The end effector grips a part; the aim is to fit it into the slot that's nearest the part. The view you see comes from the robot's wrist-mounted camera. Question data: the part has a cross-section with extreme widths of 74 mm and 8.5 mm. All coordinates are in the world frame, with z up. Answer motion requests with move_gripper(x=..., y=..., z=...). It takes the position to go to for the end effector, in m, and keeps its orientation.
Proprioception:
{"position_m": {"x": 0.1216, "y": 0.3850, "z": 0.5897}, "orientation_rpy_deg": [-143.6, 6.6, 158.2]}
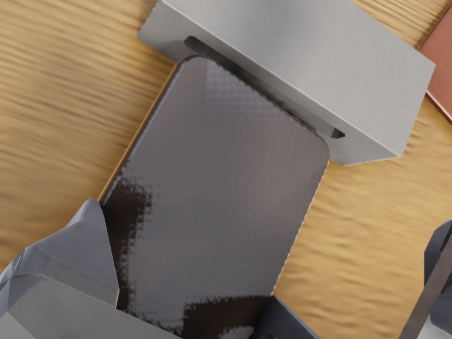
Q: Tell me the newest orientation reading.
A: [-143.6, 6.6, 158.2]
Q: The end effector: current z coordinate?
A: 0.5897 m
